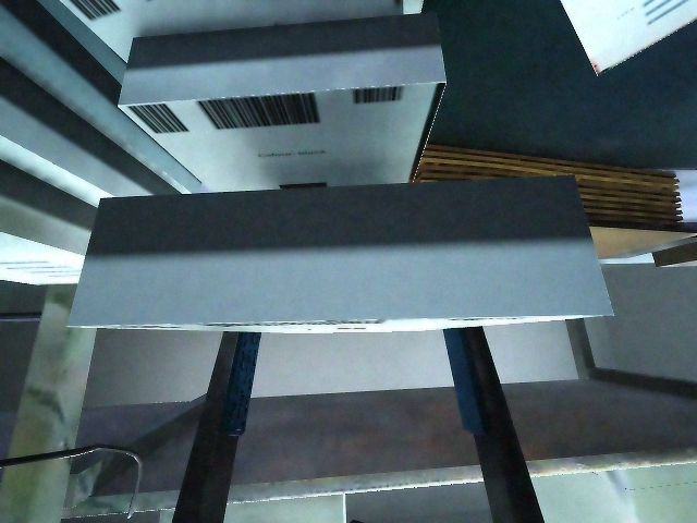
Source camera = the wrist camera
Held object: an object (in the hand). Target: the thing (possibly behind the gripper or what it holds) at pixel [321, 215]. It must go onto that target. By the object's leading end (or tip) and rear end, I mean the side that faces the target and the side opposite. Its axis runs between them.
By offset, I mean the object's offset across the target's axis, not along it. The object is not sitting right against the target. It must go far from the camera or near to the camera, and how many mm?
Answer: Far from the camera, by 13.3 mm.
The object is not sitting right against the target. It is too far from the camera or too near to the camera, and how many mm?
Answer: Too near to the camera, by 13.3 mm.
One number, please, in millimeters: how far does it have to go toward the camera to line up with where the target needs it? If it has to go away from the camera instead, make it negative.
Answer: -13.3 mm
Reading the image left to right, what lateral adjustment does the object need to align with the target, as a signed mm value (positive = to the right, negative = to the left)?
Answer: -13.1 mm
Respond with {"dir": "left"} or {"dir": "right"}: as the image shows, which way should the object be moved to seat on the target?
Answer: {"dir": "left"}
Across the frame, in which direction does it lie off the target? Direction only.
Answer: right
